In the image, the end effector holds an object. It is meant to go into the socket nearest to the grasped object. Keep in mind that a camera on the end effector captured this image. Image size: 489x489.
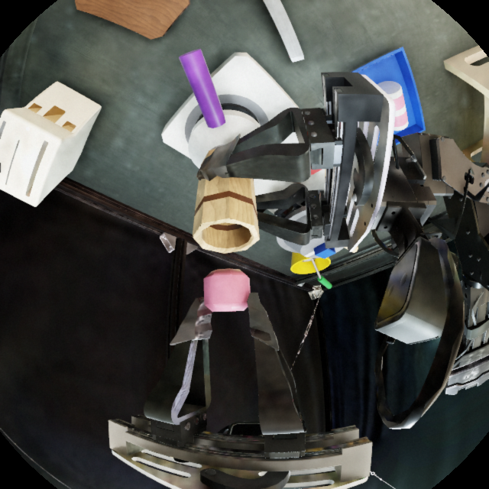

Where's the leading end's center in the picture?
[226, 271]

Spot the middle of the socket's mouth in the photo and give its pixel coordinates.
[226, 238]

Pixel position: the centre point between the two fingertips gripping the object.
[228, 295]

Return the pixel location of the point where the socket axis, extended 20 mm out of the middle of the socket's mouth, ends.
[226, 265]

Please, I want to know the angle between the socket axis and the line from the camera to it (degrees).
59°

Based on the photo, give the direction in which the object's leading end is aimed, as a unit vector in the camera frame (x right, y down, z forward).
[-0.05, -0.95, 0.31]

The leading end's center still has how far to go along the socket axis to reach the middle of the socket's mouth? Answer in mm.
22.6 mm

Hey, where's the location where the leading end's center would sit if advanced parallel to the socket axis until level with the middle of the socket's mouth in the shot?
[226, 240]

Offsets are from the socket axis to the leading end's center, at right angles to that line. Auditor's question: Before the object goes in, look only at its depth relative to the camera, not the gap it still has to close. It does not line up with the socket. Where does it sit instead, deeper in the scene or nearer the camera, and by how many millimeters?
Deeper in the scene, 2.9 mm

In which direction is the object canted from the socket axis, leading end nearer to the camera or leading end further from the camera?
nearer

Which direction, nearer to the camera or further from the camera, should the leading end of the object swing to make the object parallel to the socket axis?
further
